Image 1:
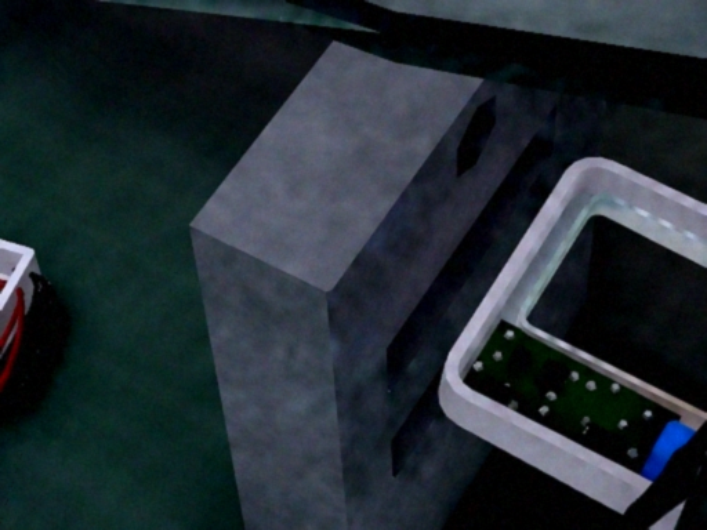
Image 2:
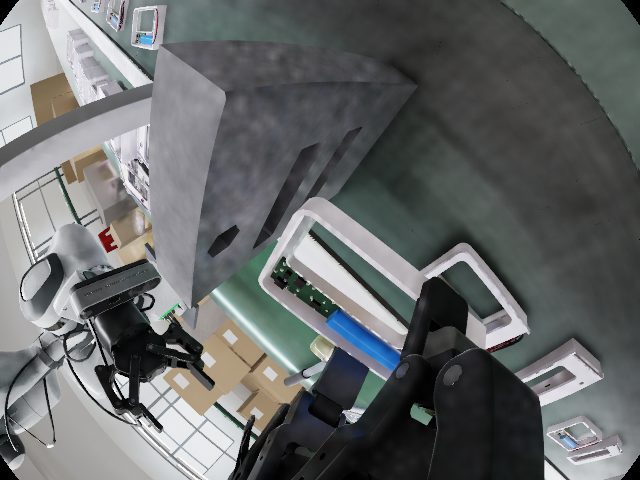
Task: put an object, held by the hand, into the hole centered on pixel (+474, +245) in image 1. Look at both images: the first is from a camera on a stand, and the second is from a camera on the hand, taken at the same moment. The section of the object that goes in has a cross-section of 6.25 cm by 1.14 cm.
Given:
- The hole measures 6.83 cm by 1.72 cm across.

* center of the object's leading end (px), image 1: (505, 273)
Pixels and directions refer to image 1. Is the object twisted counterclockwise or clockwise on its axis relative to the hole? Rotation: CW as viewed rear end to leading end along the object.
clockwise
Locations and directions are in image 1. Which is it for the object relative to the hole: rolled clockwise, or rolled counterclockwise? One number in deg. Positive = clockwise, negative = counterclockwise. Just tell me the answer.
2
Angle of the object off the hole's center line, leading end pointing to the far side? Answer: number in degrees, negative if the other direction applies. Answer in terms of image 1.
-7
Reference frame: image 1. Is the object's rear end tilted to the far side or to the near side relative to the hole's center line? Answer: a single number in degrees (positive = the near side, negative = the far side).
-7
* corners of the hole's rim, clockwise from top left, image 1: (556, 102), (553, 153), (388, 395), (386, 349)
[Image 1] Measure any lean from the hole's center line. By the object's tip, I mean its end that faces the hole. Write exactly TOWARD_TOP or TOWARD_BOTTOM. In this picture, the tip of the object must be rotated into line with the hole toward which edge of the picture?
TOWARD_BOTTOM
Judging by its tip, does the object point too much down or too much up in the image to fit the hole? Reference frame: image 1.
up
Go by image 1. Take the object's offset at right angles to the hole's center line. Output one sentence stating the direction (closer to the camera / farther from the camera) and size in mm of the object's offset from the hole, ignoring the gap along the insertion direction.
The object is 14.2 mm closer to the camera.
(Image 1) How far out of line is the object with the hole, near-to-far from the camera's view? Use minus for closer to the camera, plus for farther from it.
-14.2 mm
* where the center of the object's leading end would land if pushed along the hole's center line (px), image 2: (260, 225)
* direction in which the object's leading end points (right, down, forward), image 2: [-0.80, -0.60, 0.00]
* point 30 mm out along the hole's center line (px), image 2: (332, 248)
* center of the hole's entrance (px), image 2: (283, 202)
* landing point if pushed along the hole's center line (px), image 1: (451, 248)
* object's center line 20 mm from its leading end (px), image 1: (598, 322)
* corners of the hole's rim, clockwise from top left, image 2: (301, 149), (327, 139), (272, 235), (251, 250)
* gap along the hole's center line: 11.9 mm
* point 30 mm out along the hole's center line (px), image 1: (608, 308)
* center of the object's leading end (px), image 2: (279, 243)
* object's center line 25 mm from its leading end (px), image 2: (324, 277)
